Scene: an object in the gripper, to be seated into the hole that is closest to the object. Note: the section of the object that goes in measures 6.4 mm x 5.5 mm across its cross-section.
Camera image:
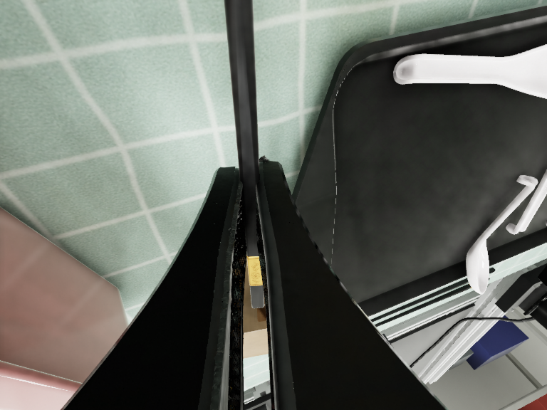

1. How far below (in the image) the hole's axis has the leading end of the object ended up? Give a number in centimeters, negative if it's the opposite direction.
-0.07

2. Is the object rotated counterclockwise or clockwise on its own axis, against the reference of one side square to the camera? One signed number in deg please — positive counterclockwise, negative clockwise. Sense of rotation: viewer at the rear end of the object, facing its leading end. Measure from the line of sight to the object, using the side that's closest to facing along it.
-1

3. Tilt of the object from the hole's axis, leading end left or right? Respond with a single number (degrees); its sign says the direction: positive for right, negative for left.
-15

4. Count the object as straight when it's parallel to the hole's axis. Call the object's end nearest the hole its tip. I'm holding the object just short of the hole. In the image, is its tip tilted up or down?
Down

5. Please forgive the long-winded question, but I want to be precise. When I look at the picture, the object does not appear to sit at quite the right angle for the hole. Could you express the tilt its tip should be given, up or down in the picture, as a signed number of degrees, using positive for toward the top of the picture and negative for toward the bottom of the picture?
+4°

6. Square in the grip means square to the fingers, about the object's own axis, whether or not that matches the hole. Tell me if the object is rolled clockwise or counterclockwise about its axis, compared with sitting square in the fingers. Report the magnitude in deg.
counterclockwise, 1°
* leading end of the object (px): (257, 302)
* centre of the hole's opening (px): (264, 312)
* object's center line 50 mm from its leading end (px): (252, 220)
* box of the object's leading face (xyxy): [251, 294, 264, 309]
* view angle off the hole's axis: 28°
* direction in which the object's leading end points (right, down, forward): [-0.01, 0.76, 0.65]
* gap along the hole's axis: 0.99 cm
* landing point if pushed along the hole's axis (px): (264, 311)
